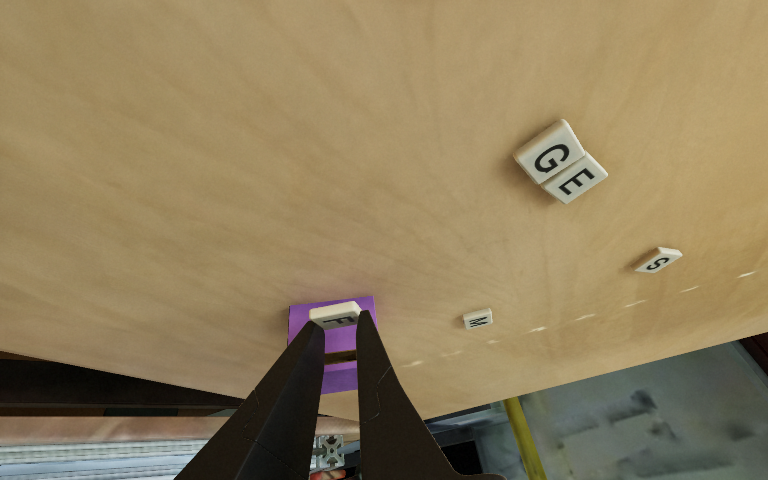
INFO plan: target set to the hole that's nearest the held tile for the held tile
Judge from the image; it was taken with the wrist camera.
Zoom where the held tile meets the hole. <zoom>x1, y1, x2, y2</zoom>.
<zoom>270, 290, 390, 410</zoom>
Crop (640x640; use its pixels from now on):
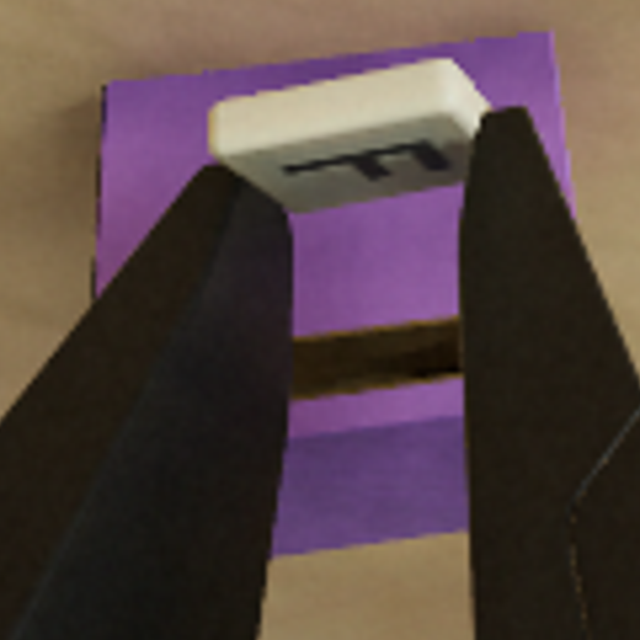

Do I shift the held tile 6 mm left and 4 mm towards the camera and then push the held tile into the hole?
No. Tilt the held tile's tail end 13° right and 7° away from the camera, pivoting on its leading end. Then make that move, and slide it straight in.

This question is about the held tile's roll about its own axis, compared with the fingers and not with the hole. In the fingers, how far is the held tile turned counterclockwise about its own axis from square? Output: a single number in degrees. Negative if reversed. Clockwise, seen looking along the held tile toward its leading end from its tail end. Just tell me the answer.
1
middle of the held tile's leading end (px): [401, 172]
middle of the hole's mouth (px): [373, 358]
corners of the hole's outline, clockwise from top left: [265, 346], [478, 317], [483, 370], [265, 399]
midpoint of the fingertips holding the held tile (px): [389, 156]
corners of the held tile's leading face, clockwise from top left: [288, 168], [511, 126], [517, 176], [291, 219]
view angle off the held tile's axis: 22°
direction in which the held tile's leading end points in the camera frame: [0.18, 0.47, 0.86]
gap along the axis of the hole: 27 mm
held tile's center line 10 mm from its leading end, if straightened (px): [389, 114]
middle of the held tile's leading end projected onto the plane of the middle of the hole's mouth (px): [429, 300]
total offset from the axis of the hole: 7 mm
